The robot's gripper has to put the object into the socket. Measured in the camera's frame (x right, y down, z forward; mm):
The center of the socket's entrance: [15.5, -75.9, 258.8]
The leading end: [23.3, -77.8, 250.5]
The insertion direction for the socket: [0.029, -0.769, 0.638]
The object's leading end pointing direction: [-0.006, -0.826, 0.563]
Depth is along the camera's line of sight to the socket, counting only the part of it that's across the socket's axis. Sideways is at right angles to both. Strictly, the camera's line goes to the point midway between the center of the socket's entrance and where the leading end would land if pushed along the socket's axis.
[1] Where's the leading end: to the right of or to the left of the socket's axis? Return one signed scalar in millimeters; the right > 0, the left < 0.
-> 9
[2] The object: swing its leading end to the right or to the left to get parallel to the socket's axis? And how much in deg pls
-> 1.6° right
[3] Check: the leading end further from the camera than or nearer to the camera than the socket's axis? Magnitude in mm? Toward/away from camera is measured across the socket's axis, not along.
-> 7 mm nearer
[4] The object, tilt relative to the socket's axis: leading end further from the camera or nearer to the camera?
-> nearer
